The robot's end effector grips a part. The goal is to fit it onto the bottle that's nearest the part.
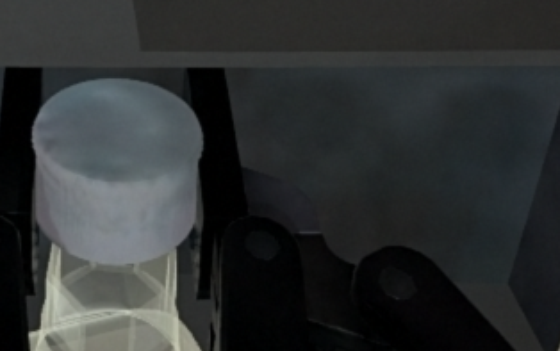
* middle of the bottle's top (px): (112, 262)
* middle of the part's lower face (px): (114, 200)
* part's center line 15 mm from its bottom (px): (117, 133)

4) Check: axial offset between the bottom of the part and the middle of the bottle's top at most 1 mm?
no
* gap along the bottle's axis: 11 mm
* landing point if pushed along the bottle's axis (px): (112, 244)

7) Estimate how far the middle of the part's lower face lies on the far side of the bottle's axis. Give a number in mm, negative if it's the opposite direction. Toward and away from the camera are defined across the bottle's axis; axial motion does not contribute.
4

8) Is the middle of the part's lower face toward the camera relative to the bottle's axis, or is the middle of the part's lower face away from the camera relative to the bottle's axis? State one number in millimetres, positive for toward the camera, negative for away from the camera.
-4
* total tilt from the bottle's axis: 1°
